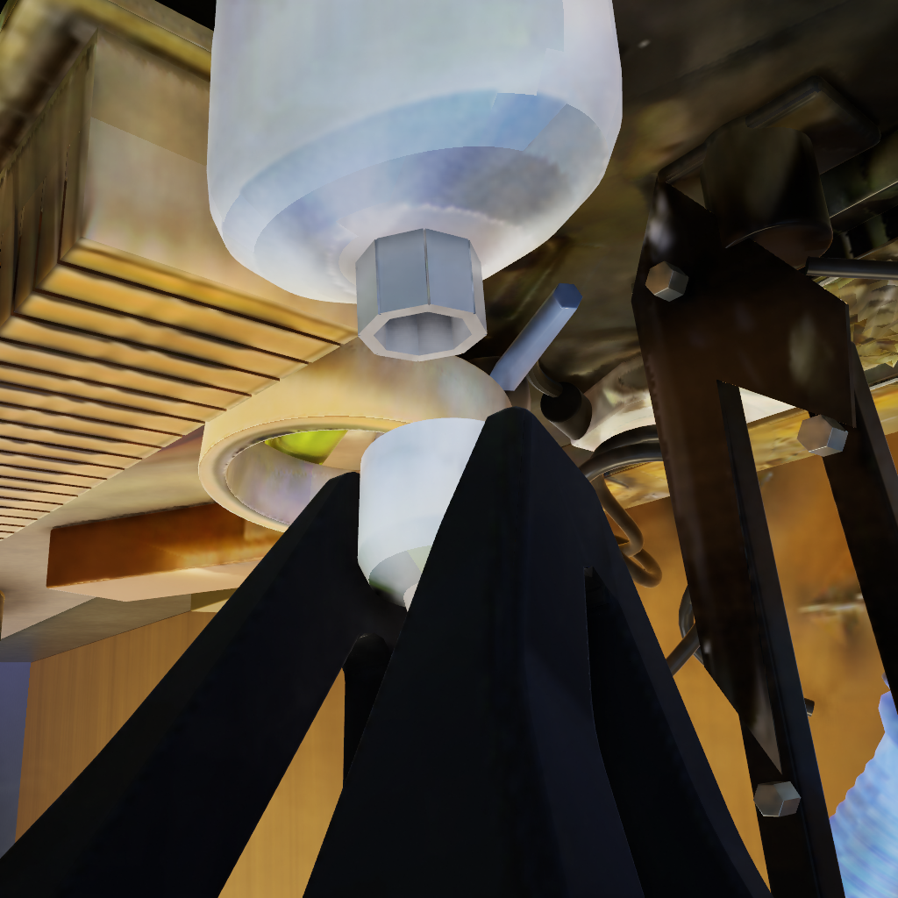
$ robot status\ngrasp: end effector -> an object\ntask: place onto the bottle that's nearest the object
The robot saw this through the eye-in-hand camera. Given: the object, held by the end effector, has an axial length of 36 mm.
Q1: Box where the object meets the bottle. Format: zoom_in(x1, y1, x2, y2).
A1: zoom_in(260, 210, 580, 530)
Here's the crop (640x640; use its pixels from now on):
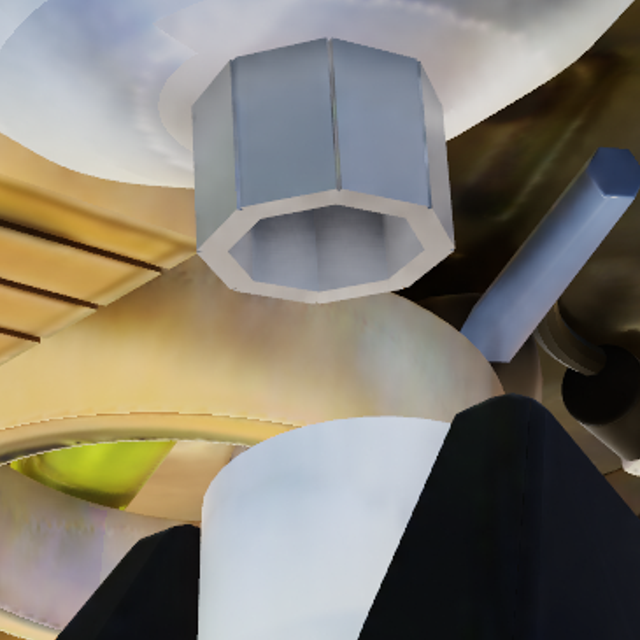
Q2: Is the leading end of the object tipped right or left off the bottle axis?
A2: right
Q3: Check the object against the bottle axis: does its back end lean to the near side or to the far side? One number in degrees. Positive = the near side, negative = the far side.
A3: 15
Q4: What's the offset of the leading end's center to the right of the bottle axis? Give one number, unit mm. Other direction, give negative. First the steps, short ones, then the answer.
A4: Leading end at (376, 515), bottle at (326, 251)
Gap along the axis ≈ 12.7 mm
Pushed straight on, it lands at (360, 269)
Its miss has a component of 33.2 px right
Scale that way ≈ 20.51 px/mm
Offset = 33.2 / 20.51 = 1.6 mm
So: 1.6
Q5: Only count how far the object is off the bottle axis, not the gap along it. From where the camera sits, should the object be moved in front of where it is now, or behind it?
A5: in front
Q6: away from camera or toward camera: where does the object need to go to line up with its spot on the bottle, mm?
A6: toward camera, 2.3 mm
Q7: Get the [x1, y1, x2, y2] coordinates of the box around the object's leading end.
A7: [203, 416, 551, 598]
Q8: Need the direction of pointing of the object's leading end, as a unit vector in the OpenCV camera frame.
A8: [-0.03, -0.84, 0.54]
